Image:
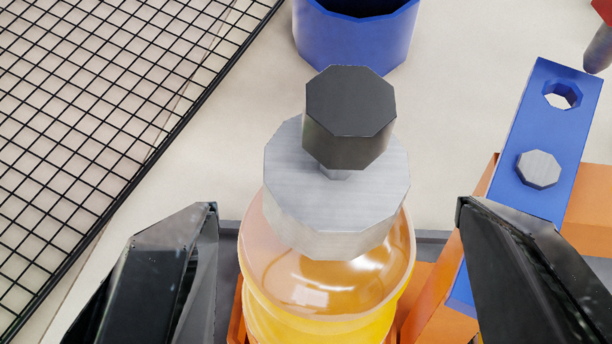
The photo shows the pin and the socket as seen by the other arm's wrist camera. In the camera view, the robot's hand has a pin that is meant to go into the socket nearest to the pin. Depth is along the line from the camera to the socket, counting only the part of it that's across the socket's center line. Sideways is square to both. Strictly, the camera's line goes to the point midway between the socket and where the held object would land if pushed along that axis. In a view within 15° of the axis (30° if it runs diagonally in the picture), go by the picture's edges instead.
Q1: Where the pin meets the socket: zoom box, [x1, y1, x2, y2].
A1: [502, 10, 612, 120]
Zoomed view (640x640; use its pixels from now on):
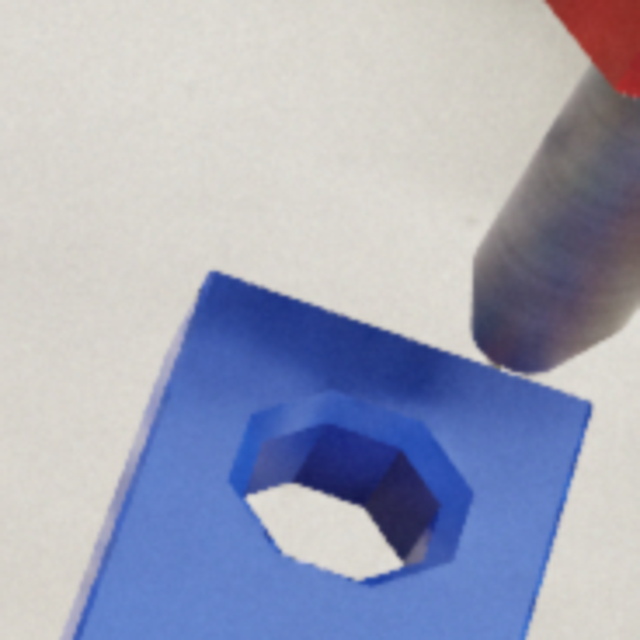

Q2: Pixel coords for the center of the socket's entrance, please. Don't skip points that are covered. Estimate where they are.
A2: [350, 487]

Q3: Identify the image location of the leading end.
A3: [516, 341]

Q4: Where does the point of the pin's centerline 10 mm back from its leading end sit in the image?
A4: [615, 186]

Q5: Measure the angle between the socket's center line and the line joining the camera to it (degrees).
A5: 43

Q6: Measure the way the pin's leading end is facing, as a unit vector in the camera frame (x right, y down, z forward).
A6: [-0.02, 0.51, 0.86]

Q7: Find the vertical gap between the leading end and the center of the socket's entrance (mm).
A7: 5

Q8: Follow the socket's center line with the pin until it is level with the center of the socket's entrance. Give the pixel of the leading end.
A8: [469, 414]

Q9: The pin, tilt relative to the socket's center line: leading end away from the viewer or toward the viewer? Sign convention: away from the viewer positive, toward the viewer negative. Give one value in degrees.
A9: -1

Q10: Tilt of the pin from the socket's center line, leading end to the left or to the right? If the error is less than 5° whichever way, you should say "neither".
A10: neither

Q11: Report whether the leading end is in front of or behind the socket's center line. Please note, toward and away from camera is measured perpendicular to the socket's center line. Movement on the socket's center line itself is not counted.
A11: Behind

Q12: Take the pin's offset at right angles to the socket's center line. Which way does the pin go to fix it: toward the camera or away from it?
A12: Toward the camera, 7 mm.
